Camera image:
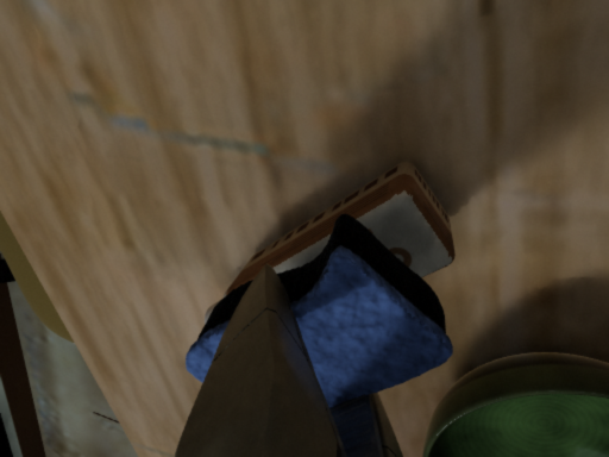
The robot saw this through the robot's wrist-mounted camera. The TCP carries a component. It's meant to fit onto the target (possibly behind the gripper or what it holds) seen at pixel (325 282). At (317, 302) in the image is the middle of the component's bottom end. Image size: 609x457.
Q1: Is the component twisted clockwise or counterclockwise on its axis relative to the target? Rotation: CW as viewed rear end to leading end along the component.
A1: counterclockwise
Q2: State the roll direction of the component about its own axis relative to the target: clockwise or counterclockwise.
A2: counterclockwise
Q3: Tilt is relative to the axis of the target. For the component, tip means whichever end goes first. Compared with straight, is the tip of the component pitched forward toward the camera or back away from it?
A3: The tip is pitched back away from the camera.
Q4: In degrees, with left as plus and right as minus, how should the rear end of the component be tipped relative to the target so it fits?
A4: +6°
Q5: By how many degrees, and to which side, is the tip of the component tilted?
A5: 6° to the left
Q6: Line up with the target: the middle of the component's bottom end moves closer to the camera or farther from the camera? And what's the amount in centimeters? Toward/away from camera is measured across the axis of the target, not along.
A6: farther, 1.00 cm
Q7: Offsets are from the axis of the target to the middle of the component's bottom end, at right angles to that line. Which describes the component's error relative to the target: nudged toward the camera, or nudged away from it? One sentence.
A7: It's nudged toward the camera.
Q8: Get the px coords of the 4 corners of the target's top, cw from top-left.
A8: (224, 298), (404, 194), (452, 263), (268, 348)
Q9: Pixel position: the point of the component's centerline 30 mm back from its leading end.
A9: (311, 340)
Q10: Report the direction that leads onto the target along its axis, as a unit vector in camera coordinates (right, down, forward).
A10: [0.25, -0.44, 0.86]
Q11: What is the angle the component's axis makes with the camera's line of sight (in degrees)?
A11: 38 degrees
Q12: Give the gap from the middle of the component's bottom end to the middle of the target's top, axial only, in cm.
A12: 3.43 cm
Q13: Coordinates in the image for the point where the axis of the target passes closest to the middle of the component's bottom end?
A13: (313, 316)
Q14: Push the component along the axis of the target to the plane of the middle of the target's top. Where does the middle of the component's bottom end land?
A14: (329, 270)
